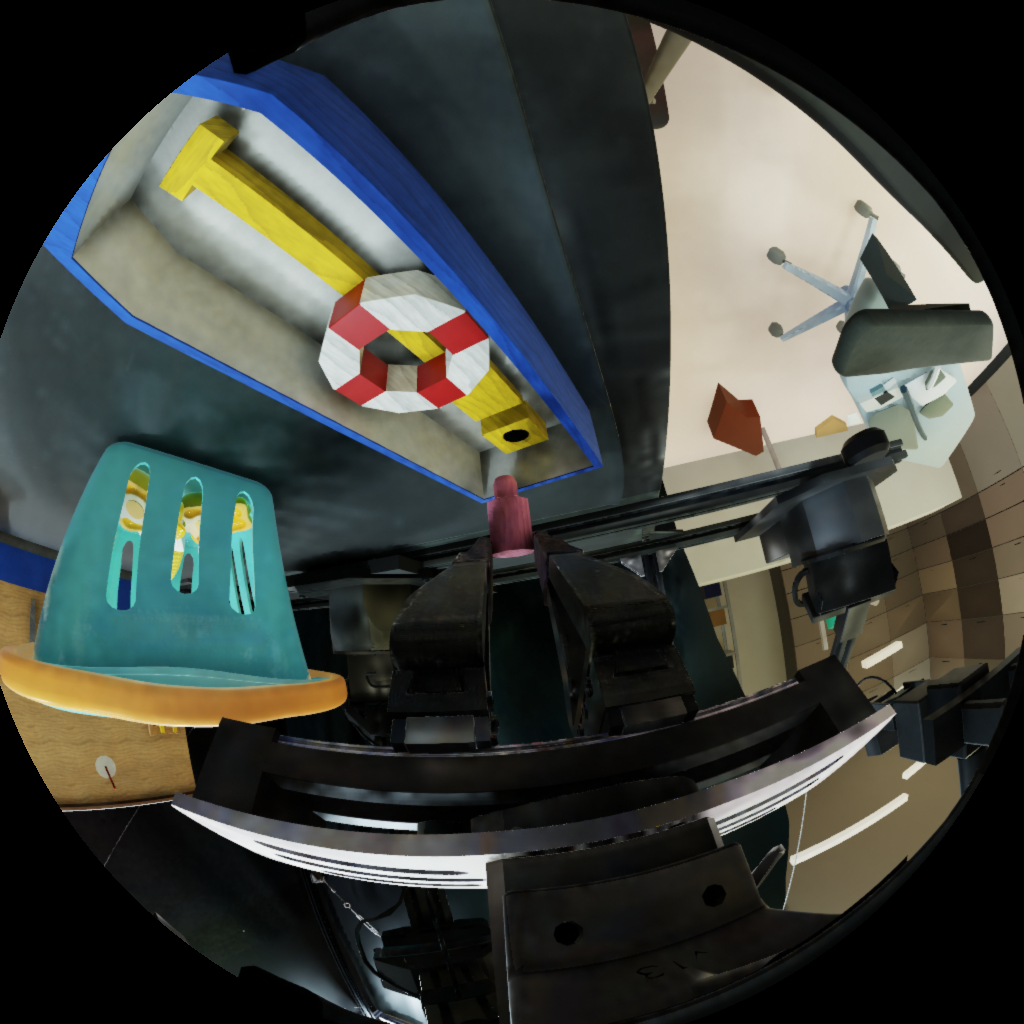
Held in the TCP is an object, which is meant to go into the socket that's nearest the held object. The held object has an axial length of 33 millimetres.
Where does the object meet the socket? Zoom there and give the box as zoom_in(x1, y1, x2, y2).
zoom_in(390, 370, 590, 570)
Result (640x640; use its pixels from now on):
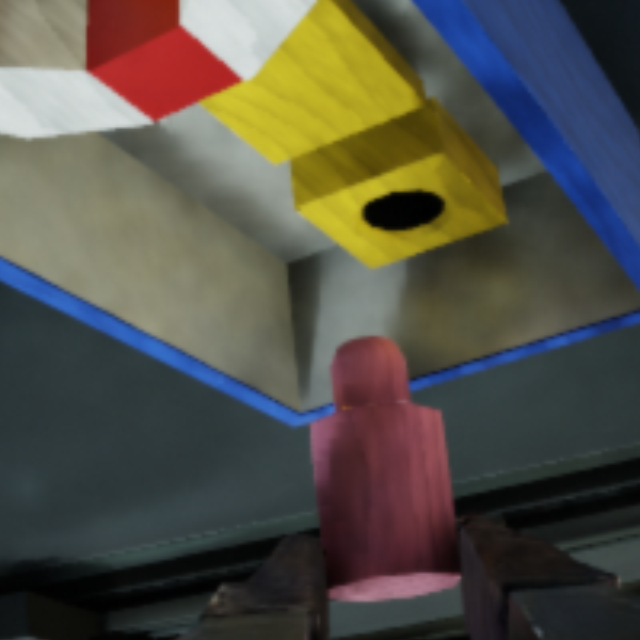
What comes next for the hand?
Tilt the object's rear end 3° nearer to the camera, pivoting on its leading end. Move the object 7.5 mm to the right and 5.5 mm nearer to the camera. Then slide it straight in.
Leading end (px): x=365, y=346
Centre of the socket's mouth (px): x=404, y=216
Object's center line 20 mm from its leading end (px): x=382, y=489
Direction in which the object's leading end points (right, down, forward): [-0.11, -0.96, 0.27]
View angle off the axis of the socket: 60°
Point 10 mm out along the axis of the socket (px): x=413, y=280
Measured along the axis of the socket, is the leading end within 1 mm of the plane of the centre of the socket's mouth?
No
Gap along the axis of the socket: 16.1 mm
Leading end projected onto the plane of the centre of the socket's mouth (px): x=352, y=242
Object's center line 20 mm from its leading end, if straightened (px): x=383, y=487
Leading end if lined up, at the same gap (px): x=419, y=321
